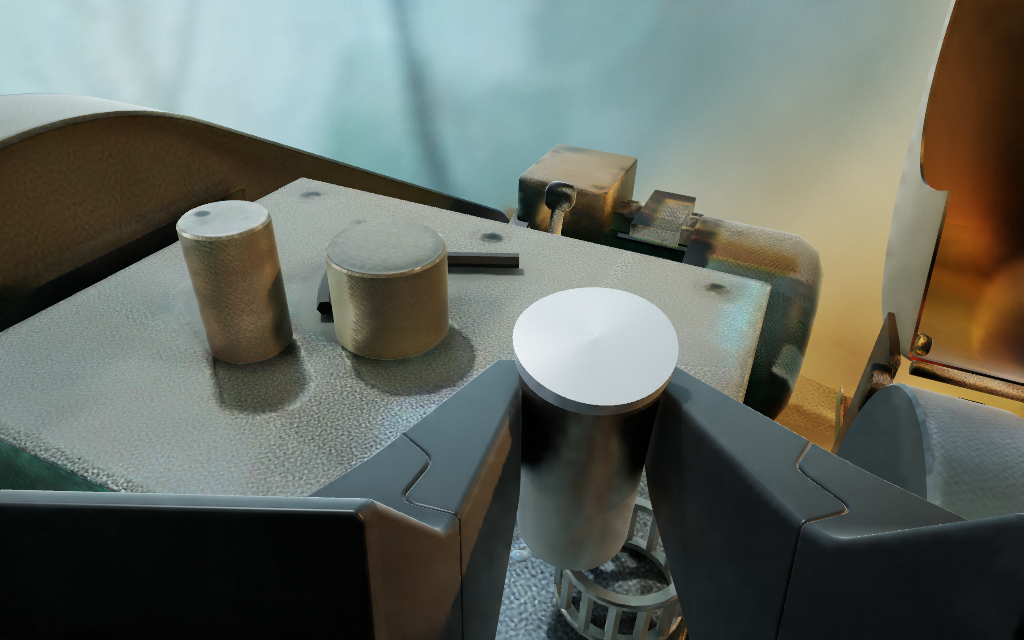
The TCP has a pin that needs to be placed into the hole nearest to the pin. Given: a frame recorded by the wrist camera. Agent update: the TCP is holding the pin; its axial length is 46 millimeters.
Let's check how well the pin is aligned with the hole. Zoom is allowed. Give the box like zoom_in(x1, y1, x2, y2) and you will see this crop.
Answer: zoom_in(350, 170, 790, 610)
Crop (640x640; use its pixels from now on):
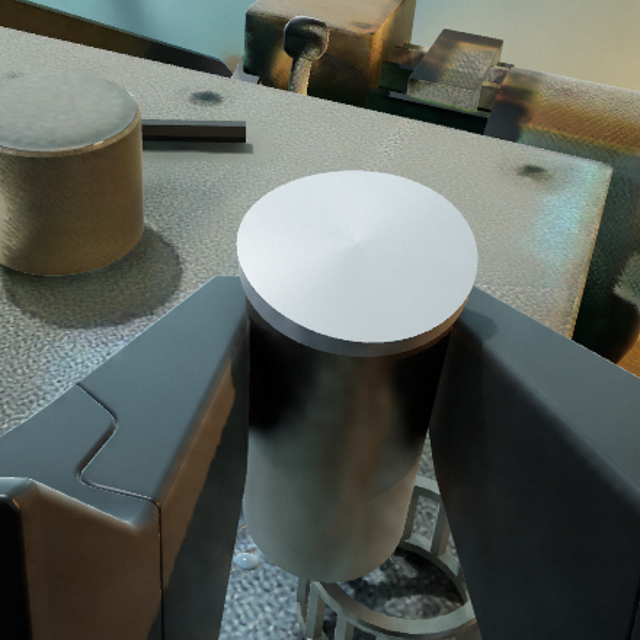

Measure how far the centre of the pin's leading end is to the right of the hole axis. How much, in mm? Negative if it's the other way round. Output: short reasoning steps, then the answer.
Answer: Leading end at [323, 507], hole at [401, 545]
Gap along the axis ≈ 4.6 mm
Pushed straight in, it lands at [320, 531]
Its miss has a component of 82.7 px to the left
Scale that way ≈ 8.17 px/mm
Offset = 82.7 / 8.17 = 10.1 mm
Answer: -10.1

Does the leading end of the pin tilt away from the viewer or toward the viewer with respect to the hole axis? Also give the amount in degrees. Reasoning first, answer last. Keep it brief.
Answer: If it were straight, the pin would be seen about 40° from end-on
It's seen about 30° from end-on
Its rear end leans 40 - 30 = 10° toward the viewer, so its leading end points away from the viewer
Answer: away, 10 deg
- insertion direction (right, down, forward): [-0.03, 0.83, 0.56]
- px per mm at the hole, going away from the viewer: 6.6
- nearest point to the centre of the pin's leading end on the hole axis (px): [406, 521]
